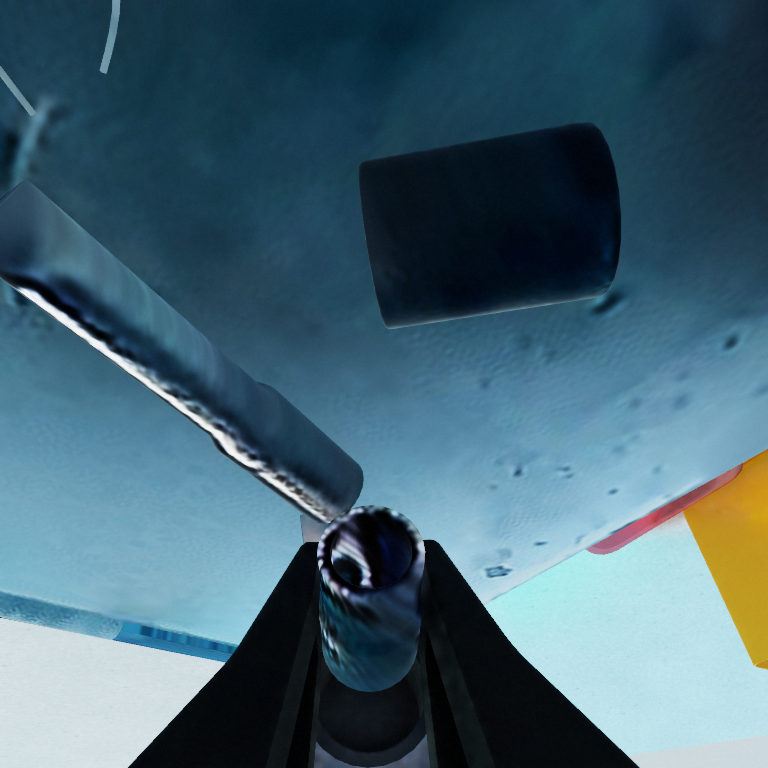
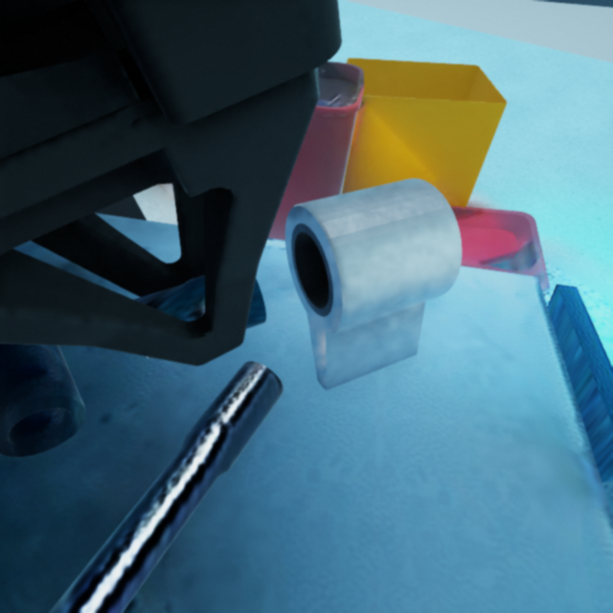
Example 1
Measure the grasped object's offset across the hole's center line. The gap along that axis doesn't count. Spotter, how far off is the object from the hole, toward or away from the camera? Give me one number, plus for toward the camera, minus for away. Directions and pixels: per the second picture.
-2 mm
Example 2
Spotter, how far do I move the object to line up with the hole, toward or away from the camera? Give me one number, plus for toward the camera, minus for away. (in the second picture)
+2 mm
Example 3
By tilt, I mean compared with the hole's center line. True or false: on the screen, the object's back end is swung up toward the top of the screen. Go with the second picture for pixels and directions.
False
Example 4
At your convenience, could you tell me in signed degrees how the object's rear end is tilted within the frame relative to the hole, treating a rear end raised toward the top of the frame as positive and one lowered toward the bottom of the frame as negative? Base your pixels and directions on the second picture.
-2°
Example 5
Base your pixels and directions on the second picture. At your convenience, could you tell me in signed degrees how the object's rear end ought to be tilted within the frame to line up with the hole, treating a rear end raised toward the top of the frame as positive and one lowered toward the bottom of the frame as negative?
+2°
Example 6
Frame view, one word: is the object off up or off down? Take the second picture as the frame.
down
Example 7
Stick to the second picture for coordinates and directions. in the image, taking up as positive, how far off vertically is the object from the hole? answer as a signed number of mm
-2 mm
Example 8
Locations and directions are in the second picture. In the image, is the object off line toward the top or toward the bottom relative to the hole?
Toward the bottom
